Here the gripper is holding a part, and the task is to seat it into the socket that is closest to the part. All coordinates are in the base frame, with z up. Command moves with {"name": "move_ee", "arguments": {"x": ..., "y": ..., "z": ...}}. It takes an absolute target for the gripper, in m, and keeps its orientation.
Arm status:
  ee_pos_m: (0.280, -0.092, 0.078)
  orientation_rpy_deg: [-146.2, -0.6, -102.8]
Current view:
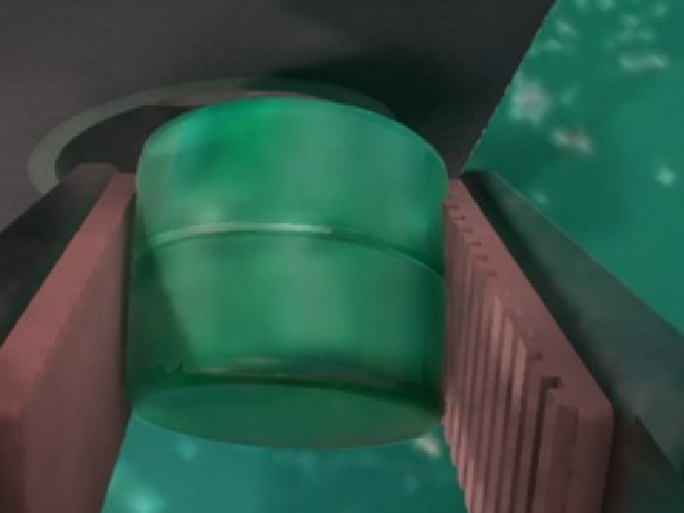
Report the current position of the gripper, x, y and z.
(0.280, -0.092, 0.078)
